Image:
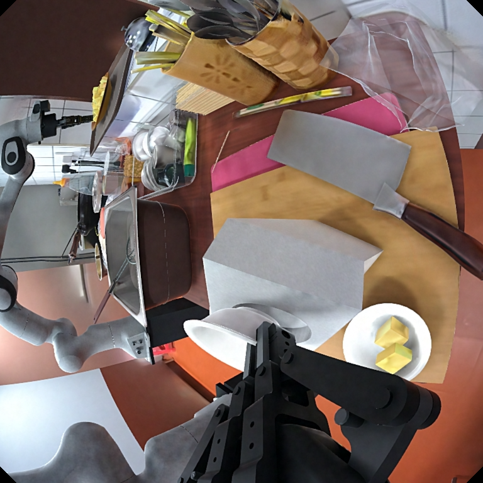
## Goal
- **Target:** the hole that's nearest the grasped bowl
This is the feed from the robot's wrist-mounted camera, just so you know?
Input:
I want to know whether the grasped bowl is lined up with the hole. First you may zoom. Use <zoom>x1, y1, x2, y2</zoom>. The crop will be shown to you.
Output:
<zoom>200, 210, 420, 430</zoom>
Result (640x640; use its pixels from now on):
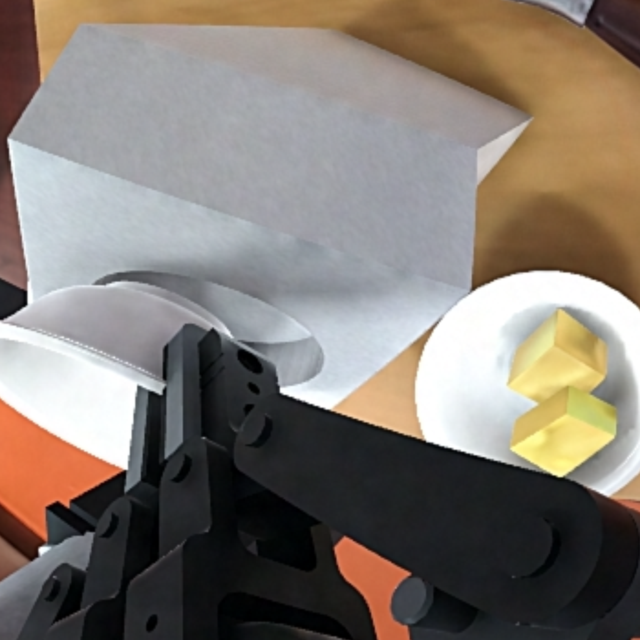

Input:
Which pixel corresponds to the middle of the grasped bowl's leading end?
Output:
[165, 323]

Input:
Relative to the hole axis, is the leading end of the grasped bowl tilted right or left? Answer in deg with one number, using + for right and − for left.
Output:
4

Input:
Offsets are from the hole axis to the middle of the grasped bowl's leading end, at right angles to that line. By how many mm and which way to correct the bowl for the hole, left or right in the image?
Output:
11.3 mm right

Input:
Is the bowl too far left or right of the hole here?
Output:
left

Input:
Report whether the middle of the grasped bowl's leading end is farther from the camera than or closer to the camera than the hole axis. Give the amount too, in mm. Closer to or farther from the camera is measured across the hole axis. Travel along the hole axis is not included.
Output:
closer, 8.4 mm

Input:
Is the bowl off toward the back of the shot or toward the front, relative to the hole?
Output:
Toward the front

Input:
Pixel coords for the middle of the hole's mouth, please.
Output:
[202, 337]

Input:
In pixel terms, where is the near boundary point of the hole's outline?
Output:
[225, 286]

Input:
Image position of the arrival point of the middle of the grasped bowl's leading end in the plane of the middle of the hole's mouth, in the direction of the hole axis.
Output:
[169, 314]

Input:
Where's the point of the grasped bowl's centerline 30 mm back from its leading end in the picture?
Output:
[119, 416]

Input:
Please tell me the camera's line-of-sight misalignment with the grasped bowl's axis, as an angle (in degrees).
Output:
67 degrees

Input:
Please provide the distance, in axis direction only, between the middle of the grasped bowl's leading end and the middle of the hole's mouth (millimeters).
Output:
3.1 mm

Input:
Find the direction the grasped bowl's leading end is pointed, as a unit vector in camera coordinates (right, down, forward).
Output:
[0.42, -0.65, 0.63]

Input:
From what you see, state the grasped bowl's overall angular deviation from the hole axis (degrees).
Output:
4 degrees
